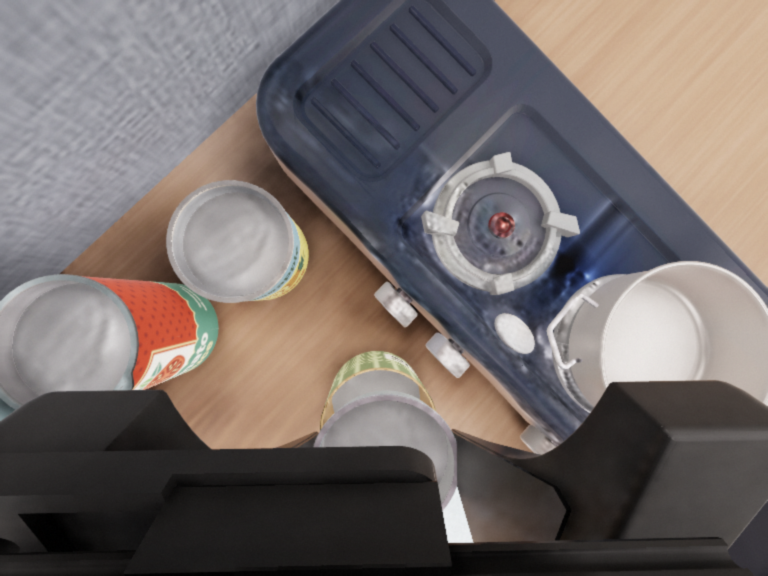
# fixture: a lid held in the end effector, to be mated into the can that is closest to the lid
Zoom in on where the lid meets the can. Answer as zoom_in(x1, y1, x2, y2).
zoom_in(280, 296, 560, 576)
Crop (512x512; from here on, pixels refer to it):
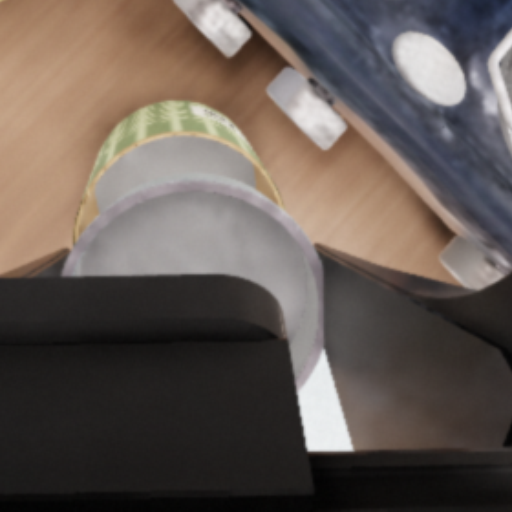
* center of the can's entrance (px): [182, 239]
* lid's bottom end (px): [192, 285]
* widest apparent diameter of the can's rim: 212 px
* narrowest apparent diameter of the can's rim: 202 px
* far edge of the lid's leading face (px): [209, 393]
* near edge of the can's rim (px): [166, 136]
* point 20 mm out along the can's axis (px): [186, 271]
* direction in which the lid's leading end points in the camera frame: [-0.02, -0.08, 1.00]
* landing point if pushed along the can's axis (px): [186, 244]
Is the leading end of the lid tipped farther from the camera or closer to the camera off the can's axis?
closer
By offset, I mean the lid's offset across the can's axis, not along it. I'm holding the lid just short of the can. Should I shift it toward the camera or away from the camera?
I should shift it toward the camera.
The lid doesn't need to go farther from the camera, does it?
No, it doesn't.
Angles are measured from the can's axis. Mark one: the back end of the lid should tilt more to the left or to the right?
right
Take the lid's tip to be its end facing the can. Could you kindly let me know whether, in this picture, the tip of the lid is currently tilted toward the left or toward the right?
The tip is tilted toward the right.
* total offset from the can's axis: 2 mm
